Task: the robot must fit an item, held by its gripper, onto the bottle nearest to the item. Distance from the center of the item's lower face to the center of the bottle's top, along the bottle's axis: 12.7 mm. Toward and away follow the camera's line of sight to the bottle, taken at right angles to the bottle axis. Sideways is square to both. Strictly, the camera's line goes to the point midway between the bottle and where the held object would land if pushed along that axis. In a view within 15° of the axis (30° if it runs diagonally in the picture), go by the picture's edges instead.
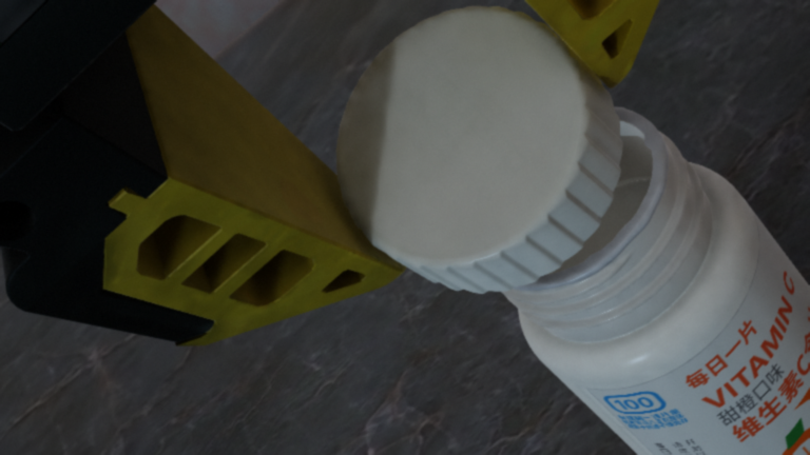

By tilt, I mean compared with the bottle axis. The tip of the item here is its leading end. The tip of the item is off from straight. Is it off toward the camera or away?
away
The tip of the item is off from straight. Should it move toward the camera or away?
toward
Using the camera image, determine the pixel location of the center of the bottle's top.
[564, 193]
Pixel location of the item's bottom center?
[494, 163]
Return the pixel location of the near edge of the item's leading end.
[580, 250]
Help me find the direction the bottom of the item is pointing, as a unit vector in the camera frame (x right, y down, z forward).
[0.45, 0.27, 0.85]
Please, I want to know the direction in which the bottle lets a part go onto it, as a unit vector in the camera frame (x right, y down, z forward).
[0.59, 0.56, 0.58]
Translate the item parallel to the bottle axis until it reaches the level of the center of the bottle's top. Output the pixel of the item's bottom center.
[538, 210]
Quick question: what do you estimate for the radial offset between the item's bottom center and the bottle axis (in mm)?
5.1 mm
